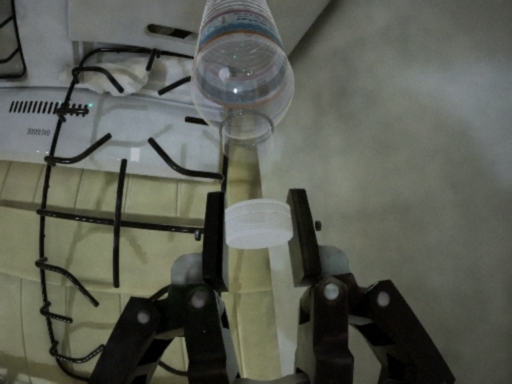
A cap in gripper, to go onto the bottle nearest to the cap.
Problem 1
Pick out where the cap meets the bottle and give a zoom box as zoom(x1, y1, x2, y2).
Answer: zoom(140, 70, 340, 270)
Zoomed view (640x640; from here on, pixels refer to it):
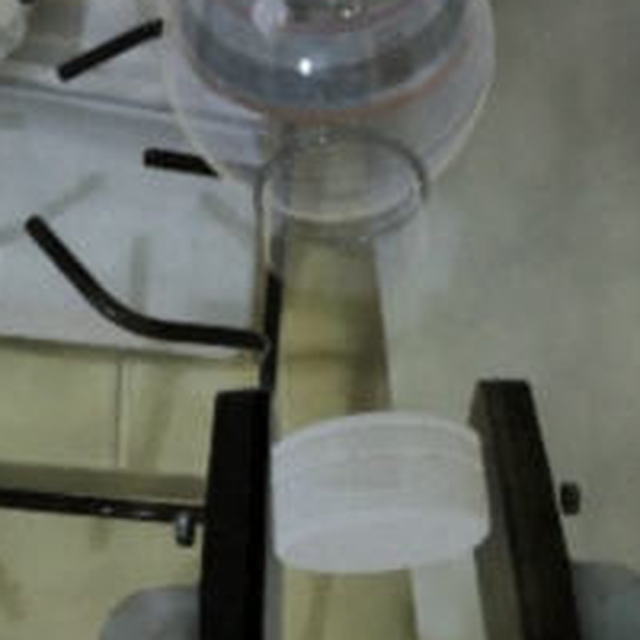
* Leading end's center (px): [372, 458]
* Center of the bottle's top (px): [341, 197]
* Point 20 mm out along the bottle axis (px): [351, 305]
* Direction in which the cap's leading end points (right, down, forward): [-0.10, -0.89, 0.45]
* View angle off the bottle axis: 51 deg
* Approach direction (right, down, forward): [-0.09, -0.91, 0.40]
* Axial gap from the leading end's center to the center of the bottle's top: 43.4 mm
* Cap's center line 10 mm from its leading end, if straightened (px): [380, 532]
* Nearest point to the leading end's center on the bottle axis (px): [366, 459]
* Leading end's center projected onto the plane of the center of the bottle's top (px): [346, 197]
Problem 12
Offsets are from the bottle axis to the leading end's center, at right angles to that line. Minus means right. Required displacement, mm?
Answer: 0.8 mm
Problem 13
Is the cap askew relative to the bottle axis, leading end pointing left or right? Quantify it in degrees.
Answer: 0 deg
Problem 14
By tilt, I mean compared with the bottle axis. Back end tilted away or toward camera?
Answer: toward
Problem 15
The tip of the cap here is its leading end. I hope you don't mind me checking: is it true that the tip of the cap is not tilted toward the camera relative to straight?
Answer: Yes
